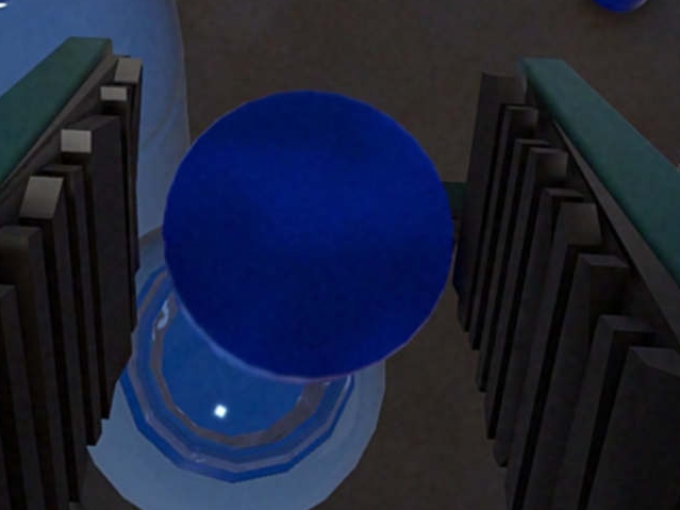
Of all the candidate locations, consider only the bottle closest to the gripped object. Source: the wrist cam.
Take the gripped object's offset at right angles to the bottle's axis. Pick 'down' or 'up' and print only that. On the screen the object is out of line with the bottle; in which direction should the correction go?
down
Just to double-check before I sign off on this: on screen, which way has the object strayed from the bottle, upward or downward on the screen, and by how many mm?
Upward, 10.5 mm
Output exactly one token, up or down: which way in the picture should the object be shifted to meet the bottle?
down
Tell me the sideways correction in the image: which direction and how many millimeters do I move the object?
Left, 5.7 mm
